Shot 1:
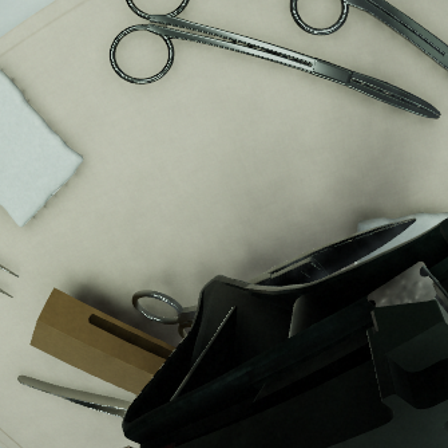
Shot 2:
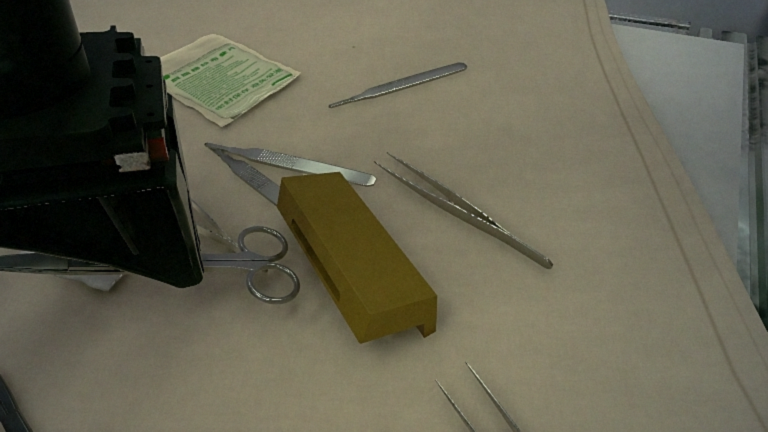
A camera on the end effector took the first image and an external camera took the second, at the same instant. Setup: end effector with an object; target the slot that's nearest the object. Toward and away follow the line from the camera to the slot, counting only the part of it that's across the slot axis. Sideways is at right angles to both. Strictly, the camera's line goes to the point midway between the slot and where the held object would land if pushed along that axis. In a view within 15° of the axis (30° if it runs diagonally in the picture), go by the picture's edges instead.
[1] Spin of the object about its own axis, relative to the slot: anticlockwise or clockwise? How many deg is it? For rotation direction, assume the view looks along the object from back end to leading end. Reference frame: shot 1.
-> Clockwise, 0.5°

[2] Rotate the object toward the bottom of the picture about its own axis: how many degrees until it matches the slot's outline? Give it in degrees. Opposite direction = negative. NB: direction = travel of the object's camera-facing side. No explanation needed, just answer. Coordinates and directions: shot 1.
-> 0.5

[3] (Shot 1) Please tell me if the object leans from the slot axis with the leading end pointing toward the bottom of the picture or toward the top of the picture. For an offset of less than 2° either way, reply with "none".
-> Up

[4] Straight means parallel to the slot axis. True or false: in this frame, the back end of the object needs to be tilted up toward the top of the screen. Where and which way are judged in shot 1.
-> True

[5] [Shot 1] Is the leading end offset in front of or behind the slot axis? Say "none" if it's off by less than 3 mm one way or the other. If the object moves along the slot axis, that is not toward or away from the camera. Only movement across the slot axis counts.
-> Behind

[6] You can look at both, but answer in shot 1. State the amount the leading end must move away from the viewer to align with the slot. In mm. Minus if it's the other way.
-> -14.3

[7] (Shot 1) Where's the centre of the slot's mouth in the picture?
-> [140, 342]

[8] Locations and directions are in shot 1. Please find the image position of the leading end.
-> [167, 328]

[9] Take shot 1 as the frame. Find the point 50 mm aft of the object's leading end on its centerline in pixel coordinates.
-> [227, 302]

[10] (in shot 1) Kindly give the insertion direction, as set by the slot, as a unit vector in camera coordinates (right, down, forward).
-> [-0.51, 0.50, 0.69]

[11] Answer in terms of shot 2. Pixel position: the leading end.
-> [293, 262]

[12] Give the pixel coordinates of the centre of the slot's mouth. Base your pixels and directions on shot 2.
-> [314, 257]

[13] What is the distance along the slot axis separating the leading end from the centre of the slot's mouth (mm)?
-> 5.7 mm

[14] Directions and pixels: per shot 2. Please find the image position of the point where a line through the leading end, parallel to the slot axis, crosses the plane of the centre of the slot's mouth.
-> [303, 260]

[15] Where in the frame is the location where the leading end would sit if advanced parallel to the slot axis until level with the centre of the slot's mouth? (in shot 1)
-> [163, 331]
